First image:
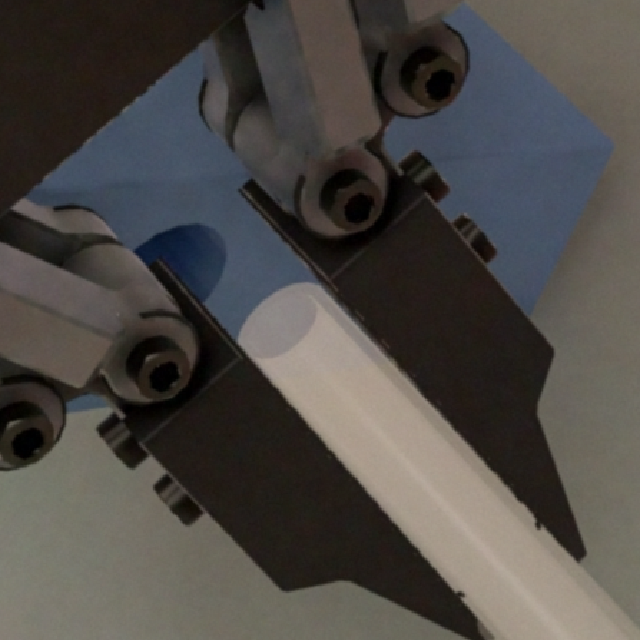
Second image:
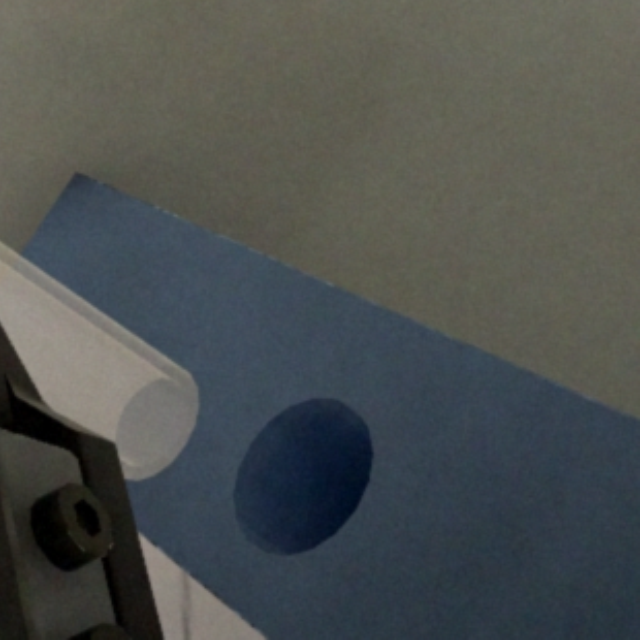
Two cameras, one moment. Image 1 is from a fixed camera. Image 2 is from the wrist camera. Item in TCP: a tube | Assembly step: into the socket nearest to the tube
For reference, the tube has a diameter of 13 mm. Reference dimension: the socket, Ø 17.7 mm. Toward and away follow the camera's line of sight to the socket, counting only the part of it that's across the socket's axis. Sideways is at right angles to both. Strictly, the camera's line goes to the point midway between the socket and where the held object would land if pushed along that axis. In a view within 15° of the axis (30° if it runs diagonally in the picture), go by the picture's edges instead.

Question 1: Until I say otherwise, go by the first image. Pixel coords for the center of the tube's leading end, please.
[282, 326]
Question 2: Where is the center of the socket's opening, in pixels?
[164, 282]
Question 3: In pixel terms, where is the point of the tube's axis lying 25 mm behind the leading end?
[404, 460]
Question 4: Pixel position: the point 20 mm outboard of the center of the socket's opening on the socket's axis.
[255, 387]
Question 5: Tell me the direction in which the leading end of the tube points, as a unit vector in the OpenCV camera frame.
[-0.60, -0.59, 0.54]
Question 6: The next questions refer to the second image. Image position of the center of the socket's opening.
[300, 474]
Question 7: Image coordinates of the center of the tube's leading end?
[150, 421]
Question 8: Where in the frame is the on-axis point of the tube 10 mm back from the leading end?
[83, 377]
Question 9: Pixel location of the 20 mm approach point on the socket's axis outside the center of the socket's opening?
[171, 381]
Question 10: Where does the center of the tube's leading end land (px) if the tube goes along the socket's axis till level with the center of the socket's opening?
[245, 488]
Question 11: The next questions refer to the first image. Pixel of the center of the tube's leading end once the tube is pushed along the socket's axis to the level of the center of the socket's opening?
[214, 249]
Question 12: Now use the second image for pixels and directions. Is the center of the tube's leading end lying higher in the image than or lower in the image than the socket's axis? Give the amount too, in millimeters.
Lower, 4.5 mm
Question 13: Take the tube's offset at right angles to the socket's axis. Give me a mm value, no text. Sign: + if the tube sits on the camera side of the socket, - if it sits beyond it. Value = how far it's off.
-5.7
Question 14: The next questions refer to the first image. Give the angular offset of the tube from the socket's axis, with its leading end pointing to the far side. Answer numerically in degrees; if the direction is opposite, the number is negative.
1.0
